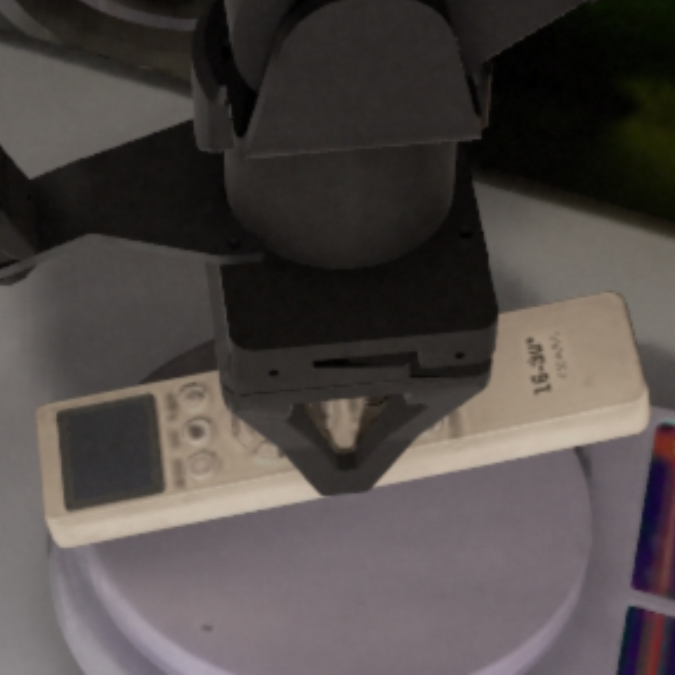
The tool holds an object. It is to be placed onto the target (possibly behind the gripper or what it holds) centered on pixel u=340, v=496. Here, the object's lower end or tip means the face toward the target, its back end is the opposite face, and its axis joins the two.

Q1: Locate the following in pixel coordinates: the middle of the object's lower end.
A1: (347, 439)
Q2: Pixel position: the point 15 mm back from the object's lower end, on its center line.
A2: (339, 408)
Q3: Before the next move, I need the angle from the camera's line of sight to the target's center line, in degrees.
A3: 42.0°
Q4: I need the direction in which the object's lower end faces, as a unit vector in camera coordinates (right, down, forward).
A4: [0.11, 0.60, 0.79]
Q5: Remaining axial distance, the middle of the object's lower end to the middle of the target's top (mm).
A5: 25 mm
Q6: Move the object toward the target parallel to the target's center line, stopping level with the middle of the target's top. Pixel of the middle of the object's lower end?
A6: (341, 500)
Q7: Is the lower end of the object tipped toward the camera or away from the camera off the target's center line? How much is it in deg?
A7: away, 9.0°
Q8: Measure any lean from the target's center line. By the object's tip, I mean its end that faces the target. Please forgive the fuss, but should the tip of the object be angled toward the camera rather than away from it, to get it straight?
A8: Yes
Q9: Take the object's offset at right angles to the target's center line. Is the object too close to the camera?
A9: Yes.
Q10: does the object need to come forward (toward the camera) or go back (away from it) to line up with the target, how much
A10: back, 2 mm
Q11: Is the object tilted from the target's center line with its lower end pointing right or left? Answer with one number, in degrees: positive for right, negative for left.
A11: 11.2
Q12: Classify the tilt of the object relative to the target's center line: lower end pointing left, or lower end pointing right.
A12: right
